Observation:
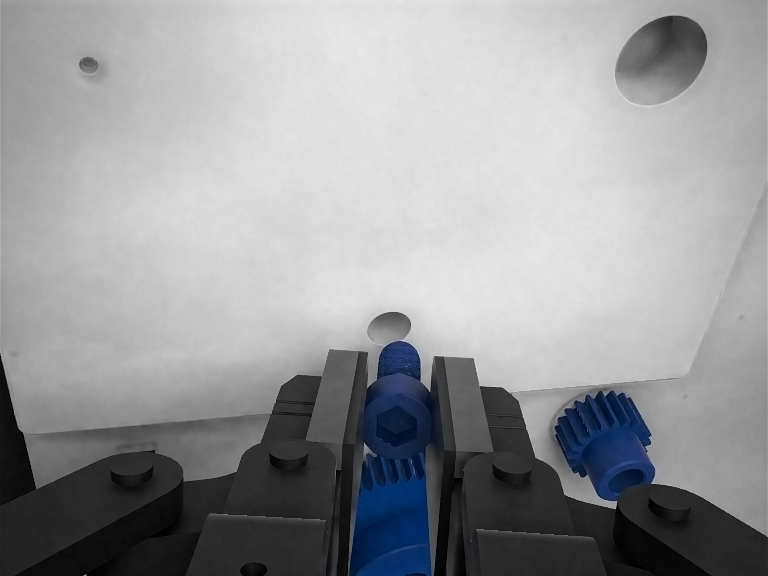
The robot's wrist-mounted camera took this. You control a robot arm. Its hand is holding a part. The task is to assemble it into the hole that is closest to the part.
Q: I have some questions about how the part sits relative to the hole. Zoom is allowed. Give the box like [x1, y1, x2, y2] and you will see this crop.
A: [260, 250, 530, 520]
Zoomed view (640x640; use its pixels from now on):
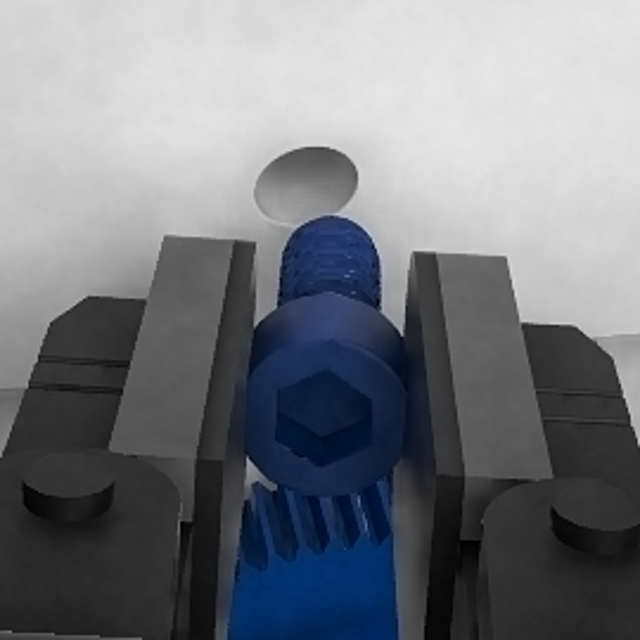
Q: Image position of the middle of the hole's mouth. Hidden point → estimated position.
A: (306, 188)
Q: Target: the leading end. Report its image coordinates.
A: (331, 261)
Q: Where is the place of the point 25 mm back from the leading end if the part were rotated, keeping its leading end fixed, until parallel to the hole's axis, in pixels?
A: (402, 491)
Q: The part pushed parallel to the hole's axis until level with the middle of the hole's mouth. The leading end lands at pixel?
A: (307, 185)
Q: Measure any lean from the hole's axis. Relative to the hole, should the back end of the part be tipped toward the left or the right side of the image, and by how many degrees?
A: Toward the right side, 7.8 degrees
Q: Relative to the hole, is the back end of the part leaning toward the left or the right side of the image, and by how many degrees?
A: Toward the left side, 7.8 degrees
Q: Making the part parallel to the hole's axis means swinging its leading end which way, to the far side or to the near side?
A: near side
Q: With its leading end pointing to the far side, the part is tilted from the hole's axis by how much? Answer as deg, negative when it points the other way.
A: 23.4
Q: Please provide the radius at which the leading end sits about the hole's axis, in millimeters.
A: 0.3 mm
